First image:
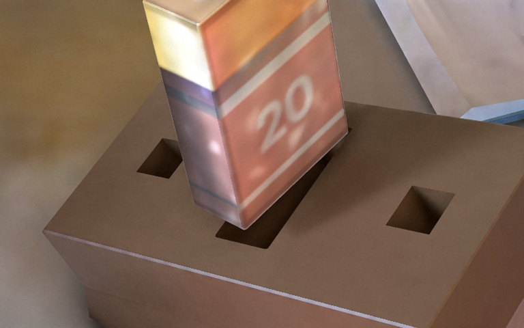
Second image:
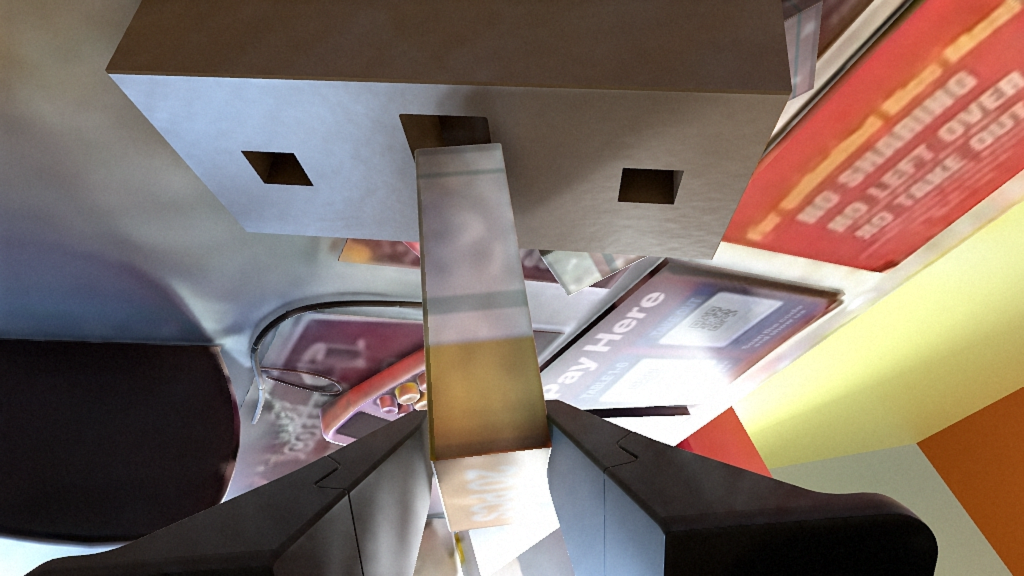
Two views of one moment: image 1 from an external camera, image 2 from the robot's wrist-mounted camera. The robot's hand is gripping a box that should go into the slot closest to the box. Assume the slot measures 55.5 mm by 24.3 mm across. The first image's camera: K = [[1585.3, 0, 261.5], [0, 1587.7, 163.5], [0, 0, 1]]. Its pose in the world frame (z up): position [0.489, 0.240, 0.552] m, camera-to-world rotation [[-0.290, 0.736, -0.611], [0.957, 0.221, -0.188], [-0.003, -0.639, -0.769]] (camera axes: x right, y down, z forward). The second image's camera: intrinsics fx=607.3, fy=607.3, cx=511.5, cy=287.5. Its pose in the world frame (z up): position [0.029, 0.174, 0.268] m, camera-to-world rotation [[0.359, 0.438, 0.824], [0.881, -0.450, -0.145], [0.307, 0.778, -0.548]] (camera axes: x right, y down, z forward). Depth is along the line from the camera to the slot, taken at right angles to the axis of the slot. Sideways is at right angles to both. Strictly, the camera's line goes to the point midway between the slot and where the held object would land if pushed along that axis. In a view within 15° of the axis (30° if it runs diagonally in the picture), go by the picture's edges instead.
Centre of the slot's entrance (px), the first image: (284, 182)
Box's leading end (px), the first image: (272, 167)
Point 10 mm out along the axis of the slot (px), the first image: (271, 162)
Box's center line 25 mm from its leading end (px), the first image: (260, 112)
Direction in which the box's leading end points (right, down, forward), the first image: [0.15, 0.72, 0.68]
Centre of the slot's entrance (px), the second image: (457, 177)
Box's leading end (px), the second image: (463, 214)
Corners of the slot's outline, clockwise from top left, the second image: (397, 113), (487, 116), (504, 227), (435, 223)
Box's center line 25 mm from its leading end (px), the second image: (470, 280)
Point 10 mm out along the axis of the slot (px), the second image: (452, 204)
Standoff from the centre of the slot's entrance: 11.2 mm
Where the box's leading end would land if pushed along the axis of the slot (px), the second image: (468, 183)
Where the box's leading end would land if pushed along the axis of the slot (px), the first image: (285, 189)
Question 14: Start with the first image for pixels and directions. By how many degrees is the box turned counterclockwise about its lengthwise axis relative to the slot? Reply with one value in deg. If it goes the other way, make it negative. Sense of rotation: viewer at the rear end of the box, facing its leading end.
-5
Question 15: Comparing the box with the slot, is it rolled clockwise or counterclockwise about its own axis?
Clockwise
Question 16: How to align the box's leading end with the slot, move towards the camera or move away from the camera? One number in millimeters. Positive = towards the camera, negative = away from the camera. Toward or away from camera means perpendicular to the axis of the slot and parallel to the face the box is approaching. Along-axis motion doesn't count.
-4.1
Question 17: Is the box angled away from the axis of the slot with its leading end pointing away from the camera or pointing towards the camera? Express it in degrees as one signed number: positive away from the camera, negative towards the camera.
7
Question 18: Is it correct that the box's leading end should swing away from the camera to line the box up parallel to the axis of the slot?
No
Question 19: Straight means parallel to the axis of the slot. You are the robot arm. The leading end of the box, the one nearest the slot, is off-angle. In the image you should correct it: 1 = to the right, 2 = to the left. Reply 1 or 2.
1
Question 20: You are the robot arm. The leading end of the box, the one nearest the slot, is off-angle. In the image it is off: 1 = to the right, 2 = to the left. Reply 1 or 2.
2
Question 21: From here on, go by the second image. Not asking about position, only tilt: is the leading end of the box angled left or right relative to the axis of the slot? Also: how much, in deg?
11° left
